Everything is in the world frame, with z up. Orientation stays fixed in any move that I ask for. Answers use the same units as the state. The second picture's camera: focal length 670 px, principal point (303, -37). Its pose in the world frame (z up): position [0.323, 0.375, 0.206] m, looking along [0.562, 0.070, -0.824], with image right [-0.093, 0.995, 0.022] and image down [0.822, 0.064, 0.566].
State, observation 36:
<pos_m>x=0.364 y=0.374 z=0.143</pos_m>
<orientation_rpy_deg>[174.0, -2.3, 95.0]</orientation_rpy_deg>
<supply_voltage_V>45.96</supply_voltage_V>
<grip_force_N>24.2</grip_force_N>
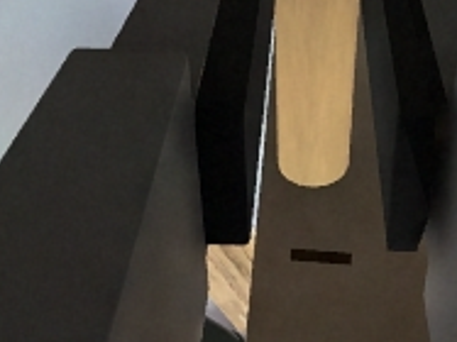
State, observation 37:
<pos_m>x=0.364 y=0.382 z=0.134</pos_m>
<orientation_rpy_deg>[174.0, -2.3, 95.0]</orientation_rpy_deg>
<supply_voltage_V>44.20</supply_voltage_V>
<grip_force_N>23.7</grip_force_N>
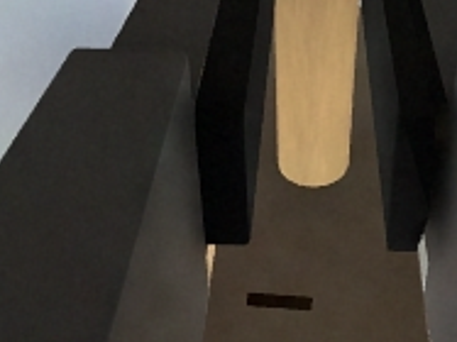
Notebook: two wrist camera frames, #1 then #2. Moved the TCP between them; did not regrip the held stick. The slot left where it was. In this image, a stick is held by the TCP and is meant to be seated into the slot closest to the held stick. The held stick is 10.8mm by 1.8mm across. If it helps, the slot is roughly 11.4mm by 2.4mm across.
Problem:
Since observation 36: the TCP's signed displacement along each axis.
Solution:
x=0.000 y=0.008 z=-0.009
